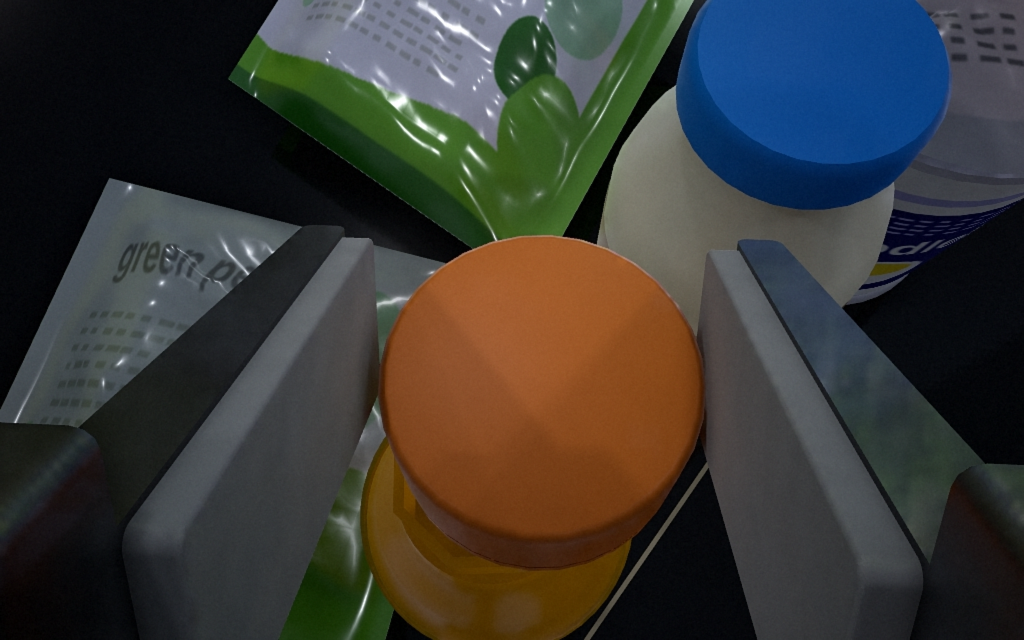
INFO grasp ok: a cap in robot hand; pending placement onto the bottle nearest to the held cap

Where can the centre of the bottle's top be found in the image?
(487, 469)
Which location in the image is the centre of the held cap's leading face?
(539, 426)
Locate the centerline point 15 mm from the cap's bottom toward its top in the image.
(541, 383)
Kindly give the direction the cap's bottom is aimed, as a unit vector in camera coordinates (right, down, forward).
[0.02, 0.40, 0.92]
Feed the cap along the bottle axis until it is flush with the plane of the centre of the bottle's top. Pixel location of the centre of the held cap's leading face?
(537, 454)
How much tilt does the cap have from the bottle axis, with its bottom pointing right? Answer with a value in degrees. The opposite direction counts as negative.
0.1
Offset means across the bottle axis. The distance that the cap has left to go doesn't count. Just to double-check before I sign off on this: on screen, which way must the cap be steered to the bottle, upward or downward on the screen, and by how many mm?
Downward, 2 mm
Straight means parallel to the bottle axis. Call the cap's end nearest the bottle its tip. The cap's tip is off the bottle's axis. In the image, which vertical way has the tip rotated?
Down
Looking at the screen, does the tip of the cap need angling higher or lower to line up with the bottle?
Higher
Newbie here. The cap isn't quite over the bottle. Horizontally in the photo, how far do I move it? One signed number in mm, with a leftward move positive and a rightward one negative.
+7 mm
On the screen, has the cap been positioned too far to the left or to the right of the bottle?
It has been positioned too far to the right.
